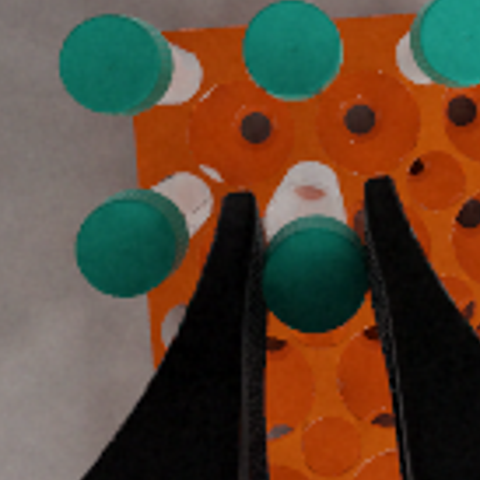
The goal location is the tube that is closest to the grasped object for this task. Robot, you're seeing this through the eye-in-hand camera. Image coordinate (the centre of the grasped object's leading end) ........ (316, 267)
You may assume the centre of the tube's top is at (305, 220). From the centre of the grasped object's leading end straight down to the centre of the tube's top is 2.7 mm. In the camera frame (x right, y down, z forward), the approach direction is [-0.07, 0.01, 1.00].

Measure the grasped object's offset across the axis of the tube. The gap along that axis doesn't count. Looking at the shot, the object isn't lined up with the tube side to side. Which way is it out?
Right

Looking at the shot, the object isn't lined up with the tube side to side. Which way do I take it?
Left

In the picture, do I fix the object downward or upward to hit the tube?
Fix it upward in the picture.

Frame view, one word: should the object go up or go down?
up
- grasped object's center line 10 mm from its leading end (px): (315, 280)
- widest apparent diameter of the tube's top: 82 px
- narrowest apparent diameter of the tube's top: 80 px
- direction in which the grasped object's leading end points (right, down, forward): [-0.07, 0.00, 1.00]
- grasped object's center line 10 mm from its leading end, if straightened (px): (315, 279)
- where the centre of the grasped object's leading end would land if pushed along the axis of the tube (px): (316, 265)
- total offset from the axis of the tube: 9.2 mm
